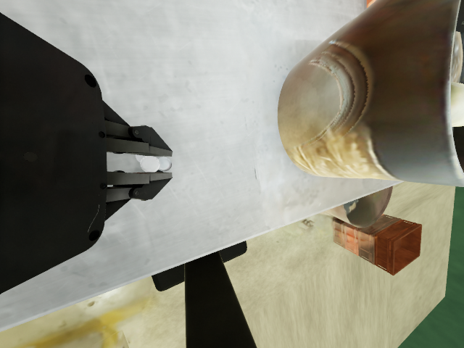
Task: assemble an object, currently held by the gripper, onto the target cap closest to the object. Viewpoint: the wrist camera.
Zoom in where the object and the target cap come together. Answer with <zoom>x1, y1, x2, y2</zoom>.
<zoom>90, 100, 190, 200</zoom>
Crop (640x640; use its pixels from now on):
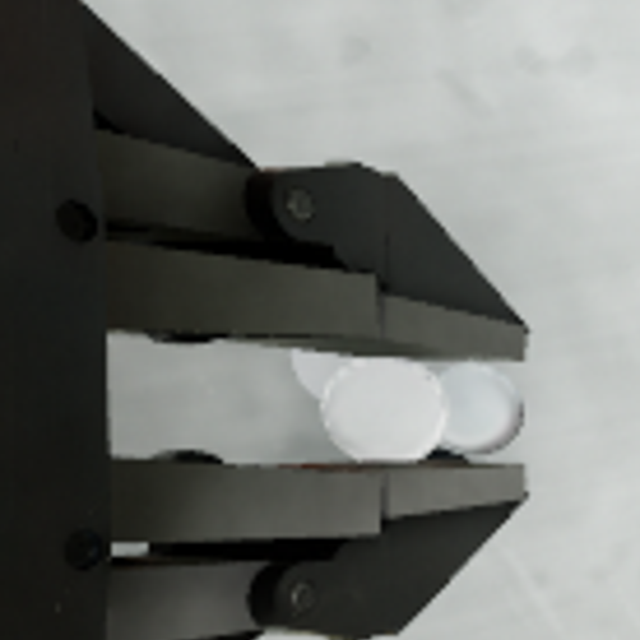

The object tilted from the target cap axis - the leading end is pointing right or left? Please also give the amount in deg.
Unclear from this view: probably between 20.0 degrees left and 53.0 degrees right. I'd look again from closer, or from another side.

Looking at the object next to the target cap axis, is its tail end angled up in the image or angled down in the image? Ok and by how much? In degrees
Hard to tell from this view: probably between 71.0 degrees up and 8.0 degrees down. I'd look again from closer, or from another side.

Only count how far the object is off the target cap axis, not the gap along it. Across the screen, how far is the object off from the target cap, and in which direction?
10.4 mm to the left

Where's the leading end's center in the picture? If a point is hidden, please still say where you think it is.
(388, 410)

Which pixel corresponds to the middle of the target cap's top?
(473, 410)

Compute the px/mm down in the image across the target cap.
4.8

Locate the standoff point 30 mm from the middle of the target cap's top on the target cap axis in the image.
(452, 418)

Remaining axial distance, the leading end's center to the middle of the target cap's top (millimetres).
Unclear when looking along the axis: about 11 to 32 mm. A look from the side would help.

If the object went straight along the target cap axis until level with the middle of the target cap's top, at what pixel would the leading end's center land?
(416, 404)

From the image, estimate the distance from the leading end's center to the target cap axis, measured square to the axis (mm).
10.5 mm
